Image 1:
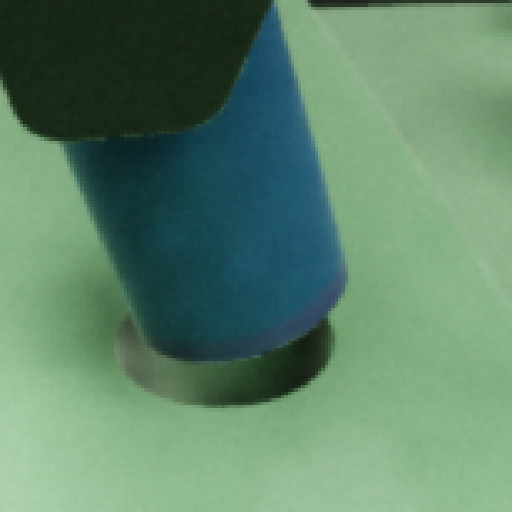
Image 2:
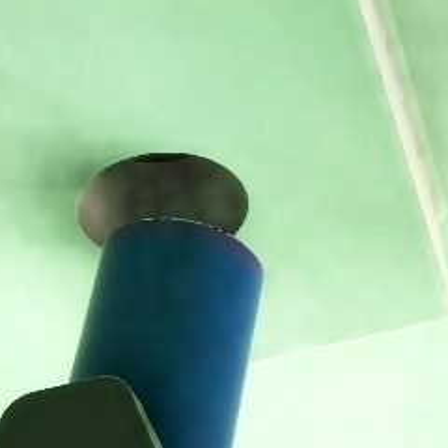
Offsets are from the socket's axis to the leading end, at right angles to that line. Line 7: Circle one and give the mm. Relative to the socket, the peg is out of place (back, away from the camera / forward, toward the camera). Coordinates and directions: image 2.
Back, away from the camera, 1.9 mm

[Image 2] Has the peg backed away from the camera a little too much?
Yes

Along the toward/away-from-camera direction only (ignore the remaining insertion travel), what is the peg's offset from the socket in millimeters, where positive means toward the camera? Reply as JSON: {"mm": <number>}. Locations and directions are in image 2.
{"mm": -1.9}

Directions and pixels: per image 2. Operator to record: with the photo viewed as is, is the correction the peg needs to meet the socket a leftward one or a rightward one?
Leftward

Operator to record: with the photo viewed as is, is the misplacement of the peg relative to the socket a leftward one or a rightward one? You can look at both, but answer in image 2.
Rightward

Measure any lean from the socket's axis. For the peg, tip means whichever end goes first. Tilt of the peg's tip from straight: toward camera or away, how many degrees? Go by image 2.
Toward, 4°

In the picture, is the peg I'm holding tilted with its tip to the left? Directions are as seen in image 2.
No
